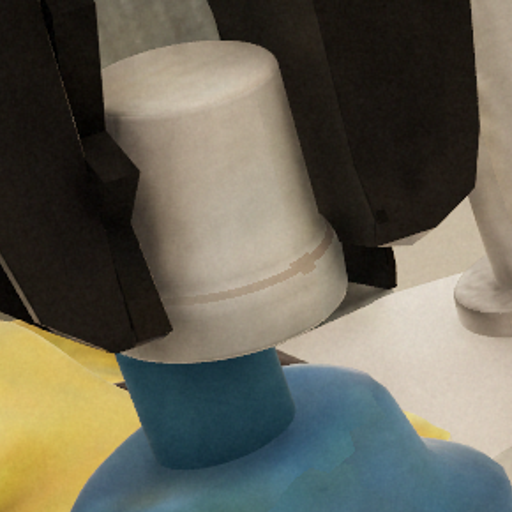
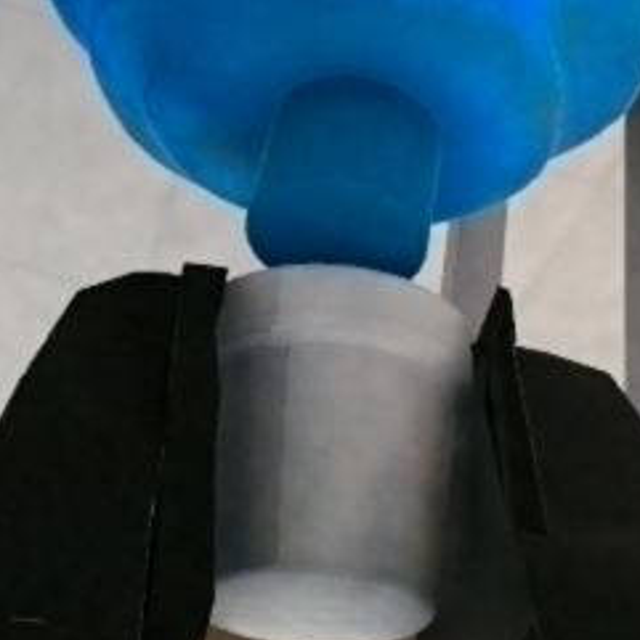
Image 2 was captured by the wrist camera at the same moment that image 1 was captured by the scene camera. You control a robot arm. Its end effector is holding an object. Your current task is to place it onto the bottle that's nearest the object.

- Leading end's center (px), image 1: x=221, y=306
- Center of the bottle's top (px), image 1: x=185, y=325
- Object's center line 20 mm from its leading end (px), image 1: x=184, y=114
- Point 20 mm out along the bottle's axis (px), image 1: x=120, y=144
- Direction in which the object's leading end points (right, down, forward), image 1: [0.18, 0.88, 0.43]
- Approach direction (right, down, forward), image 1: [0.32, 0.87, 0.38]
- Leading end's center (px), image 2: x=329, y=338
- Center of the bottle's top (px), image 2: x=334, y=244
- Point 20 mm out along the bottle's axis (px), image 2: x=295, y=450
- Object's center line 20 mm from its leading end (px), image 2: x=314, y=562
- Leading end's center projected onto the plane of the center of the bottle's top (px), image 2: x=335, y=306
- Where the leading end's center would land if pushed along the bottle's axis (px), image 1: x=232, y=338

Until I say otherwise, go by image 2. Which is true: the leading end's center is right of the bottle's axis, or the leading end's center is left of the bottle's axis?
Right

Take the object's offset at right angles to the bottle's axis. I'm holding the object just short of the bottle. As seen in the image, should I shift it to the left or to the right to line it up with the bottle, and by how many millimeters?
To the left, 1 mm

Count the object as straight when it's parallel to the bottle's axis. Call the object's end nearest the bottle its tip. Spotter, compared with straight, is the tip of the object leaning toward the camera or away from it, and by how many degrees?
Toward the camera, 6.0°

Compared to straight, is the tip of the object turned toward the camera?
Yes

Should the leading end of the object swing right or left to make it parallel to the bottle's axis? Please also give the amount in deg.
Right, 5.9°

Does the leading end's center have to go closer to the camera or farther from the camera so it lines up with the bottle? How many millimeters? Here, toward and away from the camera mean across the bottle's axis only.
Closer, 8 mm
